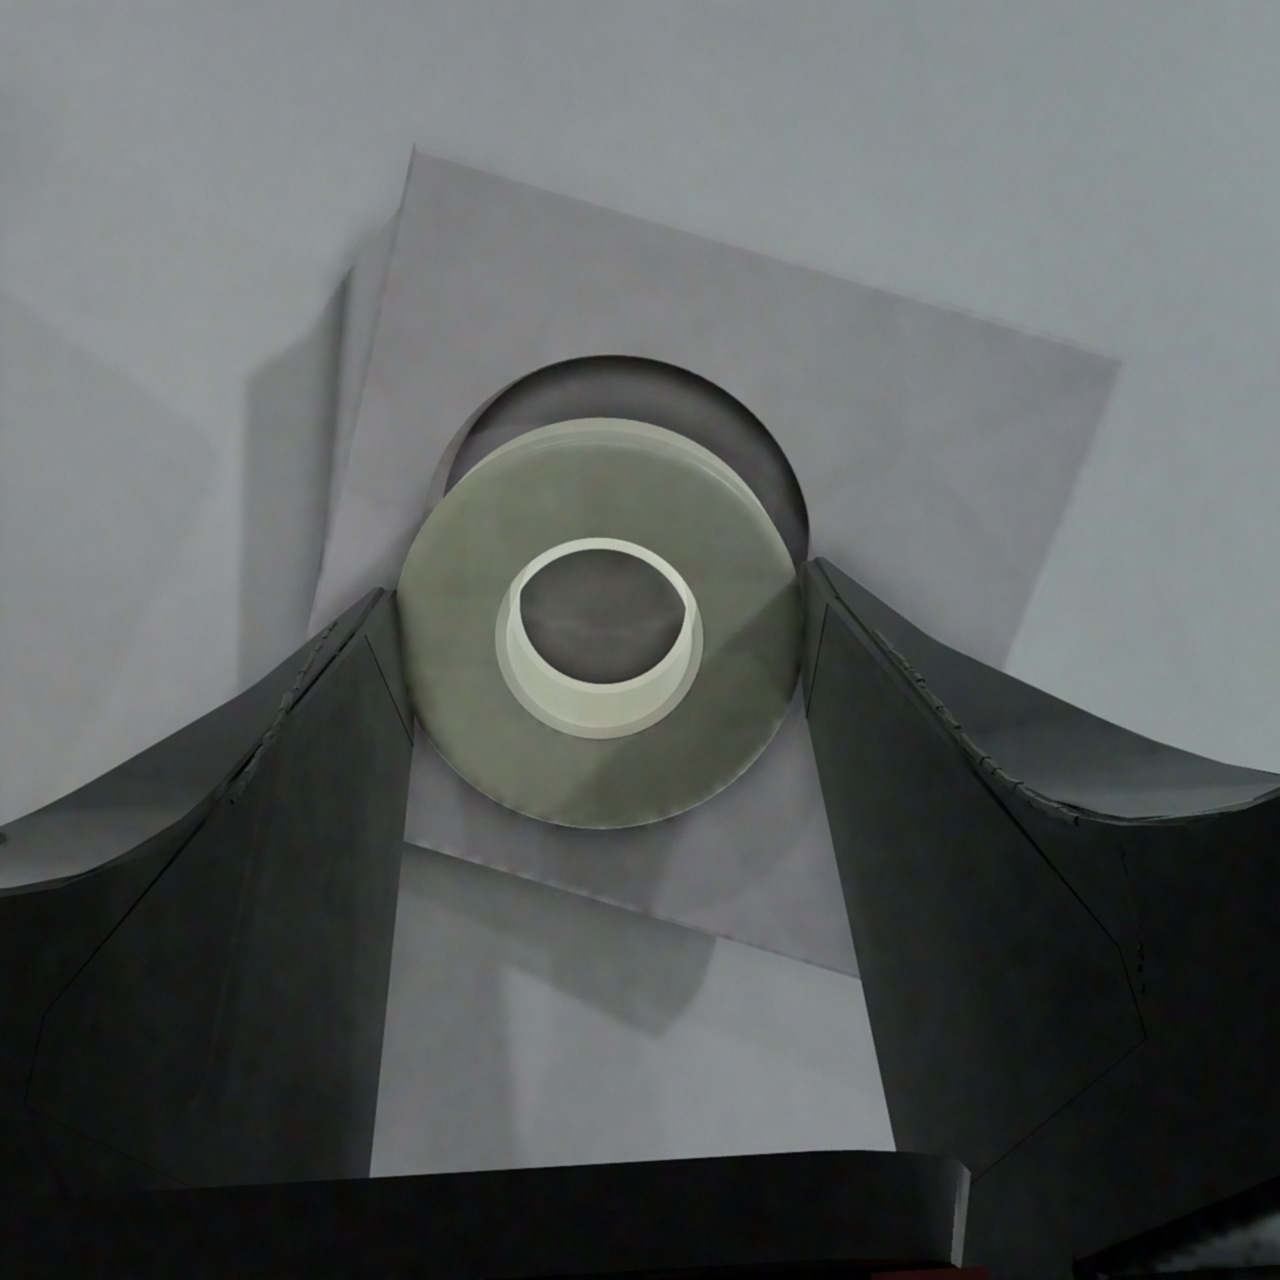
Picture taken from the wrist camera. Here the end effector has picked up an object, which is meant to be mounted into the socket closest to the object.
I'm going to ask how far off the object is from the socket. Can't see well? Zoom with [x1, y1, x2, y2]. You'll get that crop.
[170, 180, 900, 910]
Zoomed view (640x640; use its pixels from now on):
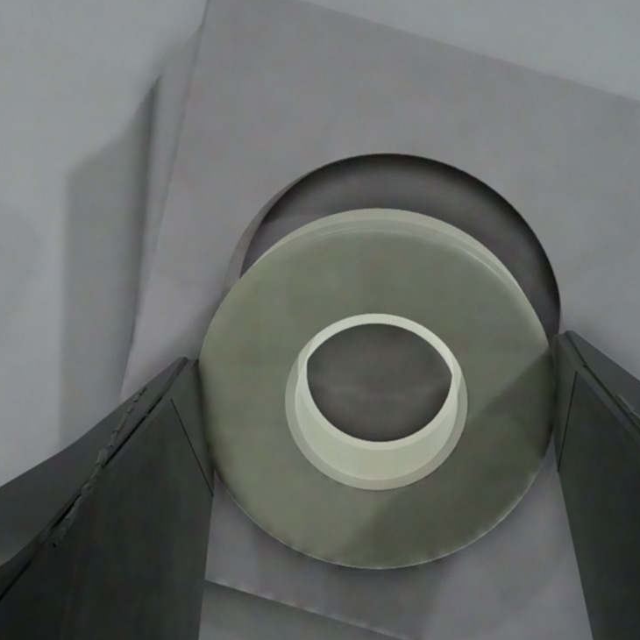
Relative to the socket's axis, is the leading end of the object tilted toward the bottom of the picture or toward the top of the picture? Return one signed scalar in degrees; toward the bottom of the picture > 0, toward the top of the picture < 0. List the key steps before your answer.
Leading end at (379, 371)
10 mm back along its center line: (377, 388)
If it were straight, that would be at (370, 389)
The difference has a component of 0.9 px toward the top of the picture
At about 7.03 px/mm, that's 0.9 / 7.03 = 0.1 mm
Its back end leans asin(0.1 / 10) = 1° that way, so its leading end points toward the bottom of the picture
Answer: 1
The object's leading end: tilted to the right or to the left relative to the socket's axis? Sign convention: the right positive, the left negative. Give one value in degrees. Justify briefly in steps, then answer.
Leading end at (379, 371)
10 mm back along its center line: (377, 388)
If it were straight, that would be at (370, 389)
The difference has a component of 7.0 px to the right
At about 7.24 px/mm, that's 7.0 / 7.24 = 1.0 mm
Its back end leans asin(1.0 / 10) = 6° that way, so its leading end points to the left
Answer: -6
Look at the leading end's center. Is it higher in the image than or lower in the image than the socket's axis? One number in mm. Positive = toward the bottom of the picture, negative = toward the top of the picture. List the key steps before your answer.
Leading end at (379, 371), socket at (388, 329)
Gap along the axis ≈ 3.4 mm
Pushed straight in, it lands at (382, 366)
Its miss has a component of 36.5 px toward the bottom of the picture
Scale that way ≈ 6.59 px/mm
Offset = 36.5 / 6.59 = 5.5 mm
Answer: 5.5
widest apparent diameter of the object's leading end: 325 px
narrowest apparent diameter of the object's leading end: 314 px
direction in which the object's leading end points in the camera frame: [0.00, -0.26, 0.97]
